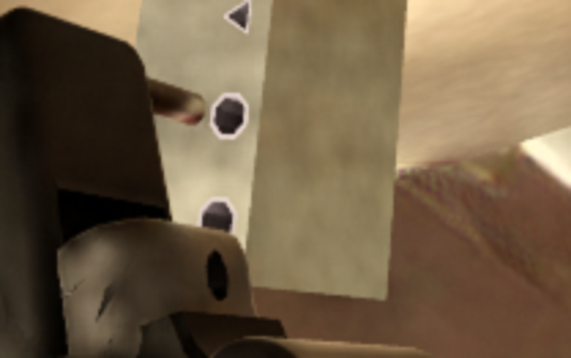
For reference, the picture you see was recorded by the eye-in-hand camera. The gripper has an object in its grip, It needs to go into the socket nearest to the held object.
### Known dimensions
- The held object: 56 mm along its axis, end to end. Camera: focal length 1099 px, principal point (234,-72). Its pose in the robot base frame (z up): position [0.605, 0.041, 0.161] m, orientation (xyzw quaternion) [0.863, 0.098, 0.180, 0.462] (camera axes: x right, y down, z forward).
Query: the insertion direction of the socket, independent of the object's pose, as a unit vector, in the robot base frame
[0.84, -0.54, 0.00]
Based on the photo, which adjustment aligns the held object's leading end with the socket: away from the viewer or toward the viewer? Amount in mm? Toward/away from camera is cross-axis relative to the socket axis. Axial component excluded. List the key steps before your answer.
Leading end at (193,109), socket at (229,115)
Gap along the axis ≈ 13.9 mm
Pushed straight in, it lands at (253,127)
Its miss has a component of 26.6 px toward the viewer
Scale that way ≈ 5.46 px/mm
Offset = 26.6 / 5.46 = 4.9 mm
=> 4.9 mm away
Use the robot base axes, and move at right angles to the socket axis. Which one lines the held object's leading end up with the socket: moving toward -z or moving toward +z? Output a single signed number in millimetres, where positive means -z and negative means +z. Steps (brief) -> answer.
Move toward the bottom of the picture ≈ -0.6 mm, along [-0.32, -0.49, 0.81]
Move away from the viewer ≈ 4.9 mm, along [-0.44, -0.68, -0.59]
z: -0.6 × 0.81 + 4.9 × -0.59 = -3.4 mm
=> 3.4
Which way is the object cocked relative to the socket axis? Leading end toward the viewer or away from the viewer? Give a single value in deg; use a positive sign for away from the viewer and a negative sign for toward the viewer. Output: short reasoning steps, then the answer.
If it were straight, the object would be seen about 40° from end-on
It's seen about 42° from end-on
Its back end leans 42 - 40 = 2° away from the viewer, so its leading end points toward the viewer
=> -2
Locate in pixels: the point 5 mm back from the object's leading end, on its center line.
(169,102)
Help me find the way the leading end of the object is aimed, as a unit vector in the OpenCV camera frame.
[0.61, 0.32, 0.72]
